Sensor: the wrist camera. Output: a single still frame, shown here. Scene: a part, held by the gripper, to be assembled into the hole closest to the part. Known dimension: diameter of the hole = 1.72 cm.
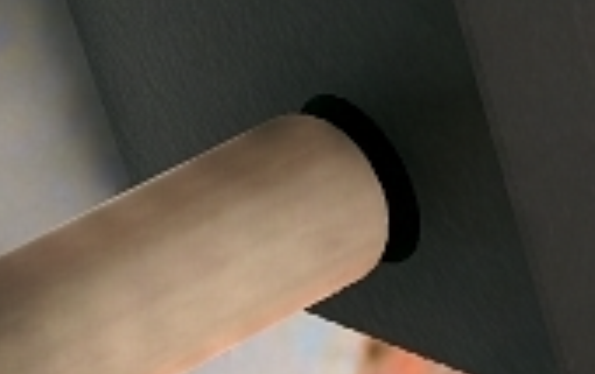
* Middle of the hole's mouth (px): (355, 179)
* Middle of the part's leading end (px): (350, 180)
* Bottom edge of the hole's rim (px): (401, 262)
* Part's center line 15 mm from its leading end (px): (217, 249)
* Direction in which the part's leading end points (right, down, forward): [0.85, -0.37, 0.38]
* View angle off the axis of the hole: 60°
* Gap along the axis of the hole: 2.3 mm
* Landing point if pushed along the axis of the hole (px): (370, 169)
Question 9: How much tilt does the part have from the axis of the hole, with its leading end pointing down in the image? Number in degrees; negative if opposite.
0
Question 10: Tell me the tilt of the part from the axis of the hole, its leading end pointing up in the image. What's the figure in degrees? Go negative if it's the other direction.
0
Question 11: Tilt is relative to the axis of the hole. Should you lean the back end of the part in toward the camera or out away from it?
away
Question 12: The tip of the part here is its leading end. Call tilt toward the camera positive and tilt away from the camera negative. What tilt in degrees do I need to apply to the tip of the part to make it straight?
+3°
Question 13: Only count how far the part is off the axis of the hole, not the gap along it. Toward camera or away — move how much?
3.2 mm away from the camera.
